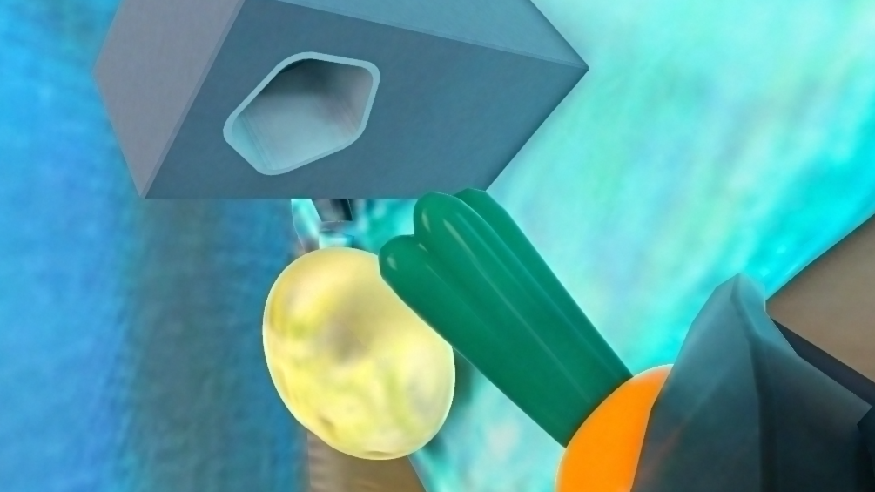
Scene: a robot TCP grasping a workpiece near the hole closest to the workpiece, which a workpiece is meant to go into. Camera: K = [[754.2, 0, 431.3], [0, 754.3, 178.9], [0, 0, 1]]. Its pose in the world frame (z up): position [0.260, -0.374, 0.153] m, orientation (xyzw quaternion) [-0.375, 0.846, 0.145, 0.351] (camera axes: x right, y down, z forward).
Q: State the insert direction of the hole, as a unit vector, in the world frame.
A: [1.00, 0.01, 0.00]

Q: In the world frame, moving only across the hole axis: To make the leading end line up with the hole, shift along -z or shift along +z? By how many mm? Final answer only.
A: +z, 4.4 mm

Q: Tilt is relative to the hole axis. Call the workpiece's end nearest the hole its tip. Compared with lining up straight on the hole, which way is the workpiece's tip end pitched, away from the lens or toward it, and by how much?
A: Away from the lens, 2.1°

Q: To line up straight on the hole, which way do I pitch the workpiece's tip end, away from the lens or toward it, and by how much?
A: Toward the lens, 2.1°

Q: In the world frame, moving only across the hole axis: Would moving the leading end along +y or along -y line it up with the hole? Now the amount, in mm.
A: +y, 3.6 mm

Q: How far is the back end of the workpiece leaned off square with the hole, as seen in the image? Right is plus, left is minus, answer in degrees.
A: 11.5°

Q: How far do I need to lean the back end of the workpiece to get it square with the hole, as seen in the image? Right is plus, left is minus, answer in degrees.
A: -11.5°

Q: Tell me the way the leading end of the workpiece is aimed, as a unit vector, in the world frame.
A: [0.98, 0.18, 0.10]
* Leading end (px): (421, 227)
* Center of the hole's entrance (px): (306, 115)
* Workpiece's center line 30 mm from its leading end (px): (597, 403)
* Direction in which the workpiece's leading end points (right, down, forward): [-0.63, -0.60, 0.49]
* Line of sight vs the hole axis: 51.8°
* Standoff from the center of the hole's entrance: 23.7 mm
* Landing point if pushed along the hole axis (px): (343, 99)
